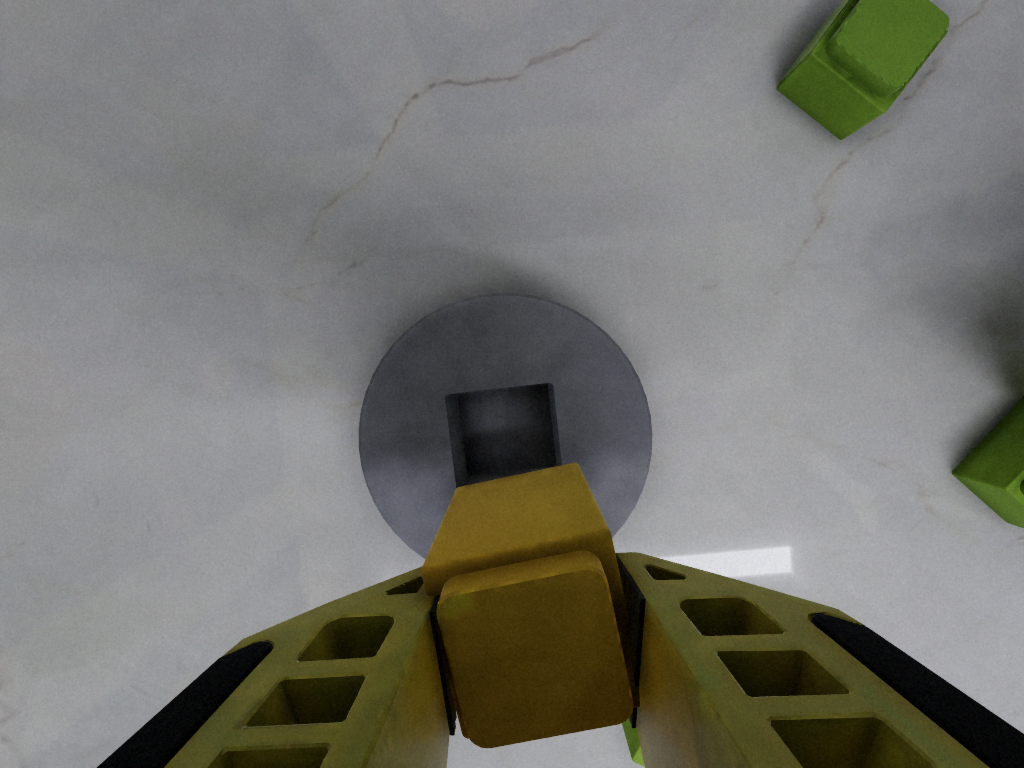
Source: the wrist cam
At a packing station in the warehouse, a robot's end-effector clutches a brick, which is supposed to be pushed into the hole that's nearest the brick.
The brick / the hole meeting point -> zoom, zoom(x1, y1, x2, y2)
zoom(300, 280, 700, 680)
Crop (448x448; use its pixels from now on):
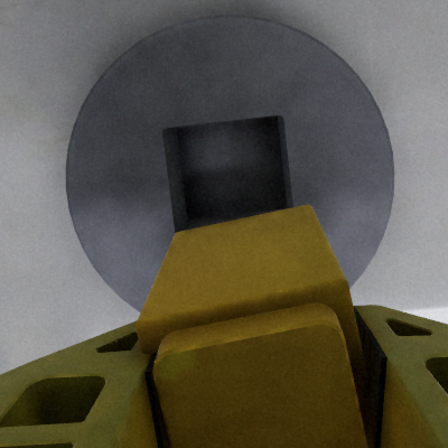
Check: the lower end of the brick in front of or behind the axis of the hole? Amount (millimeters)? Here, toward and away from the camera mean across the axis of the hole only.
behind, 18.2 mm
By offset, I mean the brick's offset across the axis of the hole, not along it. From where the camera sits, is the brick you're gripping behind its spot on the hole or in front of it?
Behind
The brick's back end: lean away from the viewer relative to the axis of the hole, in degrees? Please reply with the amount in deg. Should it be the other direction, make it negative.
1
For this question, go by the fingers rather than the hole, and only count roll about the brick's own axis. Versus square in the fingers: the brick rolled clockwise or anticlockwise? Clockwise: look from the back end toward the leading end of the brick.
anticlockwise
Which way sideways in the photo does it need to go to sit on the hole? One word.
left
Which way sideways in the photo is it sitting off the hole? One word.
right
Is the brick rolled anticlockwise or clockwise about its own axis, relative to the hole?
anticlockwise
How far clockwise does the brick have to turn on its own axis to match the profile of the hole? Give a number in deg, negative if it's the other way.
6
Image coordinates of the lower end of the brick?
(257, 284)
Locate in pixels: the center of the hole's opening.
(229, 181)
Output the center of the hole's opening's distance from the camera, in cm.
13.4 cm
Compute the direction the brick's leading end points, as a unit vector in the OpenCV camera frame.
[0.02, -0.10, 0.99]
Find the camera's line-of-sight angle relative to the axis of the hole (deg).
12°
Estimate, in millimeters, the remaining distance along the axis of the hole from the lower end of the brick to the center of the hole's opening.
Can't tell exactly from nearly end-on: probably 18 to 32 mm. A look from the side would settle it.
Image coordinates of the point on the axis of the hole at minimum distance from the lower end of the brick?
(226, 205)
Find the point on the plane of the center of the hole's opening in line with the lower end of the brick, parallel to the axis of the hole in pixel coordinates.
(254, 246)
